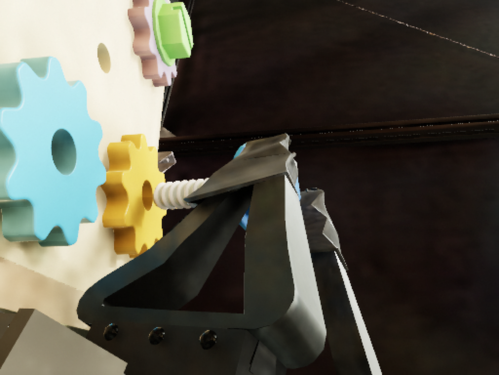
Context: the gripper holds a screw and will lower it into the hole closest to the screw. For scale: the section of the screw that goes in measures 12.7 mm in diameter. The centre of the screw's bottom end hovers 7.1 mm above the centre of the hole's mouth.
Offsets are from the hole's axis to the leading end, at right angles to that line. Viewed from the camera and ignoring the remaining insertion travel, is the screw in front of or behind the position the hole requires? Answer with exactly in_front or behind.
in_front
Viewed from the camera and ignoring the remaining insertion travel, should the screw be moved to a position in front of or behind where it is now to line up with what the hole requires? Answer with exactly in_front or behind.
behind
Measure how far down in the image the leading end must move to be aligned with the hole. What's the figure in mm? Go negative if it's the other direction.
0
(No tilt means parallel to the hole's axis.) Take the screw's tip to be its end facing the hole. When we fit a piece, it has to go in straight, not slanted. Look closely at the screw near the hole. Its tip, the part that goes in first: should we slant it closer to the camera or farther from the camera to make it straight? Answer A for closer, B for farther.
A
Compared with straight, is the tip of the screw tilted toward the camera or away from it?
The tip is tilted 23.5° away from the camera.
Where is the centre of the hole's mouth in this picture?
[147, 195]
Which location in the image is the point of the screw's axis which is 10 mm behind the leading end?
[178, 193]
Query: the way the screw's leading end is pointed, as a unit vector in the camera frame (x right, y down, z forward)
[-0.86, 0.07, 0.50]
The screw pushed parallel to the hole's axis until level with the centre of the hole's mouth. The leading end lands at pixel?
[144, 195]
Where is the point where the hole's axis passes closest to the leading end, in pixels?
[163, 194]
